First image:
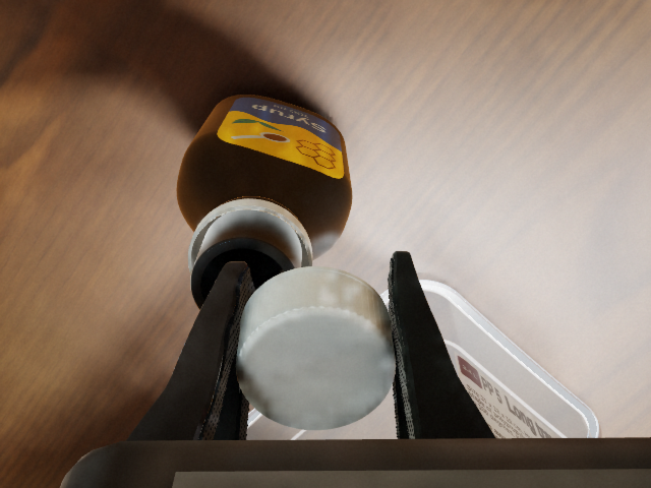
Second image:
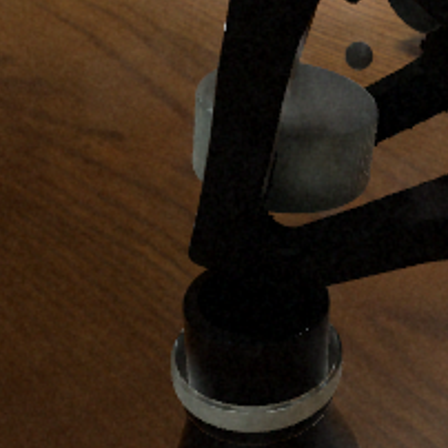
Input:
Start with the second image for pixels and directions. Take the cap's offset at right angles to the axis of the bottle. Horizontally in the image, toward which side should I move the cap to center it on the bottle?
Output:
The left.
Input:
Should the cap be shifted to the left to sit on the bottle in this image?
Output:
Yes
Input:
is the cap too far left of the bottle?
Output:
no
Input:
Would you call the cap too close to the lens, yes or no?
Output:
No
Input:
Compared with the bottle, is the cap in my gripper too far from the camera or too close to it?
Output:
It's too far from the camera.
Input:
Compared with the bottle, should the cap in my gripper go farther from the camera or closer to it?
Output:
It should go closer to the camera.
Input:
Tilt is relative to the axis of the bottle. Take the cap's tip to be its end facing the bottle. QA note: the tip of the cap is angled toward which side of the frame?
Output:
Left
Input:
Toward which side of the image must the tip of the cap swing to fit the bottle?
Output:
Right
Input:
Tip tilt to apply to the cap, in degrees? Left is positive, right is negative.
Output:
-4°
